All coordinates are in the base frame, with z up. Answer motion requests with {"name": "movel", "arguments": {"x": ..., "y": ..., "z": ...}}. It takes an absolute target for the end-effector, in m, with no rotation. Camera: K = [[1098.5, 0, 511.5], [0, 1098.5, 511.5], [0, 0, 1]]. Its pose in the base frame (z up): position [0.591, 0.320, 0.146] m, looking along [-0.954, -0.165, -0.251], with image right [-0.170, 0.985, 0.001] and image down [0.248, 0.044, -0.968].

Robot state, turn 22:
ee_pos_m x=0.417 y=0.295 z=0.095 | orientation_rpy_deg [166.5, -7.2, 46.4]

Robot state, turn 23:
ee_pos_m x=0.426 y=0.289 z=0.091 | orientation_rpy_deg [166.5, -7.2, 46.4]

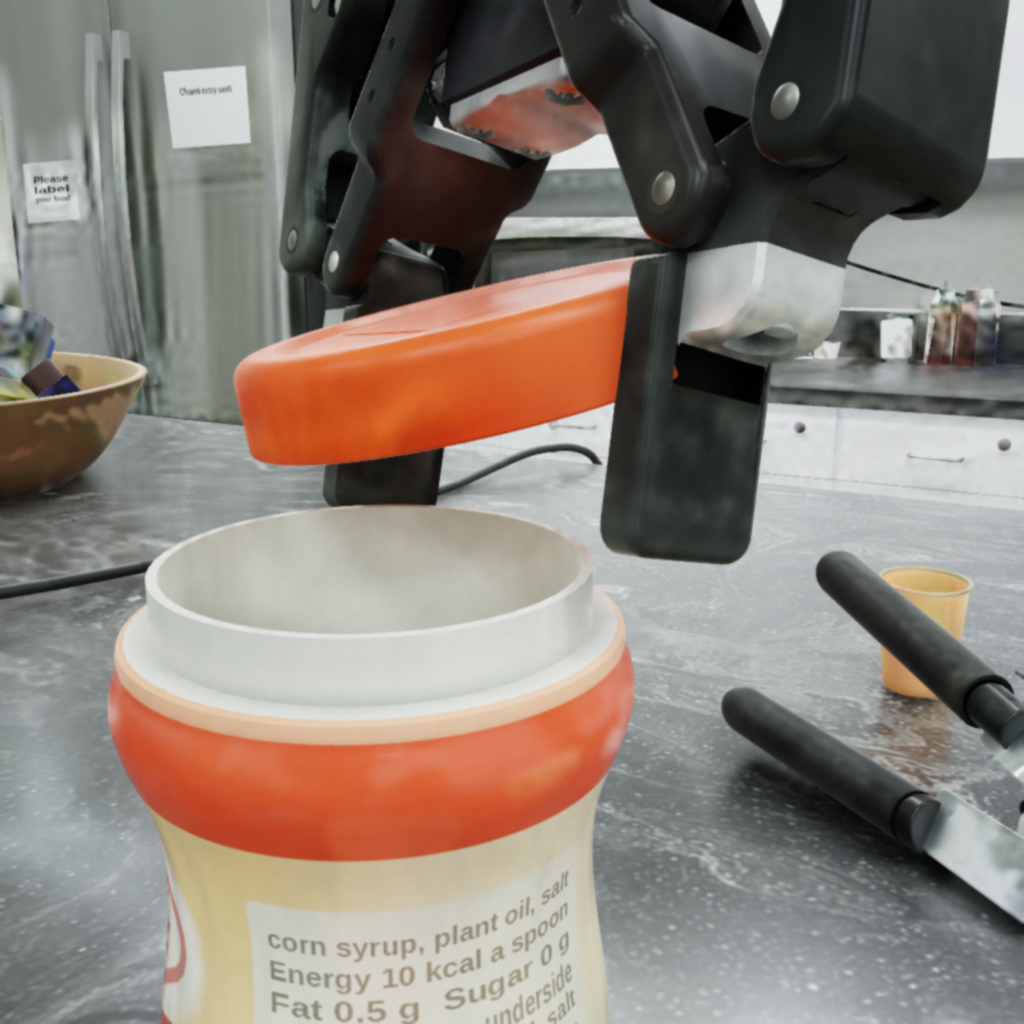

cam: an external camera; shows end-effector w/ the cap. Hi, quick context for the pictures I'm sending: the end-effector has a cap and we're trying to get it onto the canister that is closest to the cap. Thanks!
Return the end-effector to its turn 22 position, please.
{"name": "movel", "arguments": {"x": 0.417, "y": 0.295, "z": 0.095}}
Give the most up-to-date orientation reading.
[166.5, -7.2, 46.4]
